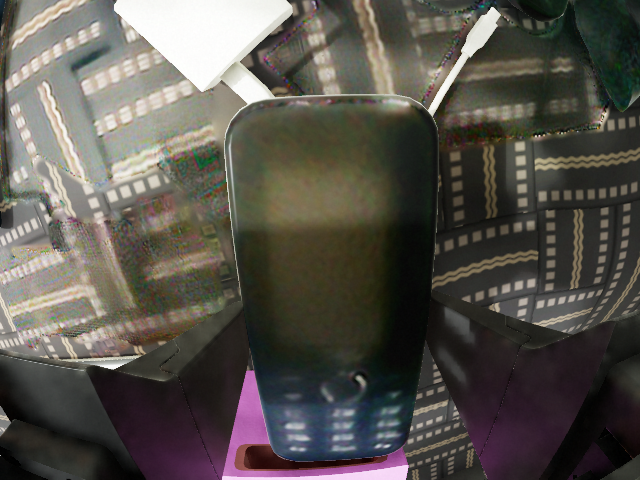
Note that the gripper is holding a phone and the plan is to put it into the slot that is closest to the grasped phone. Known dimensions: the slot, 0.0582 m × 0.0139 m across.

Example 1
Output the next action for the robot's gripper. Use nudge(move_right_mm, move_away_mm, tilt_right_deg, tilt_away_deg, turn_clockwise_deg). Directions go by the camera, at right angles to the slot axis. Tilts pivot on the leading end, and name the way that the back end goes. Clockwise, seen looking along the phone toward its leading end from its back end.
nudge(-12.8, -0.7, -1, 2, -1)
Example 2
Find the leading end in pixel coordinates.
[339, 451]
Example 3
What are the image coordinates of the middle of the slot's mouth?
[310, 455]
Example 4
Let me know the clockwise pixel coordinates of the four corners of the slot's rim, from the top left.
[246, 445], [374, 437], [379, 461], [242, 468]
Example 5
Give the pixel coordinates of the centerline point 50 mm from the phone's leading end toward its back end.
[338, 367]
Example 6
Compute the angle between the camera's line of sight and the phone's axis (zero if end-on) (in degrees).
36°
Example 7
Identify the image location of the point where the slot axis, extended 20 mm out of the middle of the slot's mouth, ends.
[306, 426]
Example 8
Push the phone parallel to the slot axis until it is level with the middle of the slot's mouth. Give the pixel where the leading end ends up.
[339, 452]
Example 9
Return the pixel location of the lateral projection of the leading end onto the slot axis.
[310, 454]
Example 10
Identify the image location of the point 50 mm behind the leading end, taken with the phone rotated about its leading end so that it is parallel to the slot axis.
[335, 364]
